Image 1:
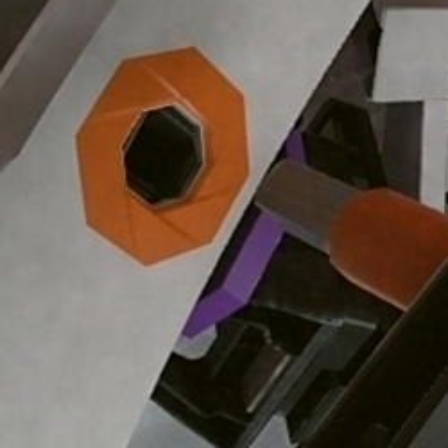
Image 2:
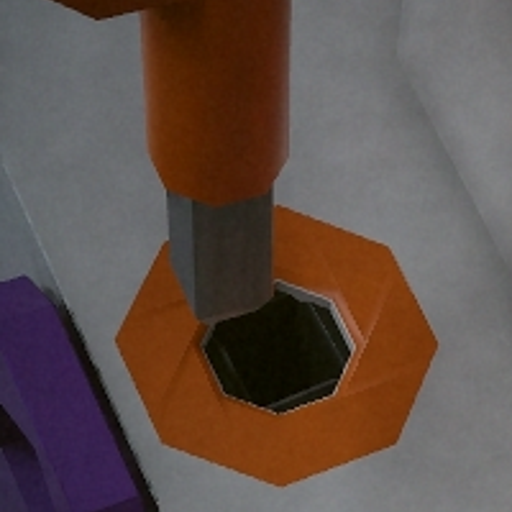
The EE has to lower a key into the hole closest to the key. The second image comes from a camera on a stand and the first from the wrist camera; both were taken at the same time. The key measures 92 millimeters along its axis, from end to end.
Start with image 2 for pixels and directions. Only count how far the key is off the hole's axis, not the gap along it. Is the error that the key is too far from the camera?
No
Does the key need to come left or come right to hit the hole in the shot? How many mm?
Right, 6.3 mm
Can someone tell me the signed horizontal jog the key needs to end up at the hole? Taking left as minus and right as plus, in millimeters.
+6.3 mm
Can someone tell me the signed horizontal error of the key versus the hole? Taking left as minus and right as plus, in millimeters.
-6.3 mm
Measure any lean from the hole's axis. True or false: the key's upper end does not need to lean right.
false
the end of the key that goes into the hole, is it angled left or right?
right
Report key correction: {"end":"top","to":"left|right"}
{"end":"top","to":"right"}
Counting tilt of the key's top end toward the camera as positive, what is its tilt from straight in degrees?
-9°
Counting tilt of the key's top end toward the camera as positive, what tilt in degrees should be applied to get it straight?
9°
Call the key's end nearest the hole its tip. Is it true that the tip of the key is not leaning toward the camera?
No
